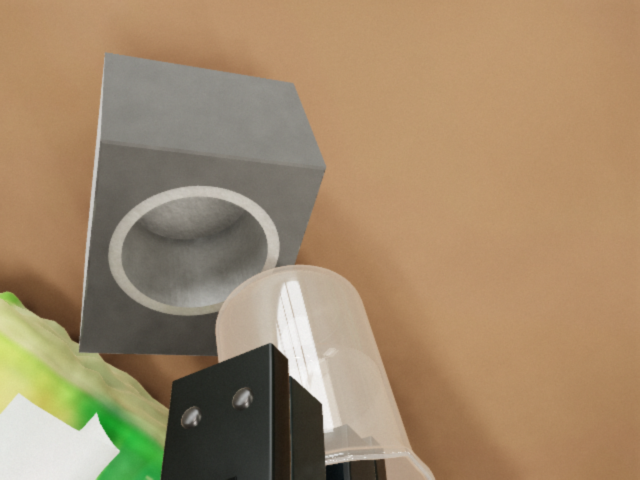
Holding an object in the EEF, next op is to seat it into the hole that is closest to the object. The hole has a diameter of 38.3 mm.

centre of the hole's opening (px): (196, 255)
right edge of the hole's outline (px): (267, 242)
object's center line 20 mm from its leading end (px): (303, 381)
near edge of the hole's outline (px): (183, 197)
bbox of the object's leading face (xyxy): [218, 260, 356, 358]
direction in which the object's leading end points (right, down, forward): [-0.19, -0.64, 0.74]
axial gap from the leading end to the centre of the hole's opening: 31.4 mm
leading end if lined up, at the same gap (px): (206, 343)
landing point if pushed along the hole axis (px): (267, 228)
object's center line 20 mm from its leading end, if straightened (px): (305, 380)
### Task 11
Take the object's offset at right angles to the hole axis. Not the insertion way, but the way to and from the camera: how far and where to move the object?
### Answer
5.0 mm farther from the camera
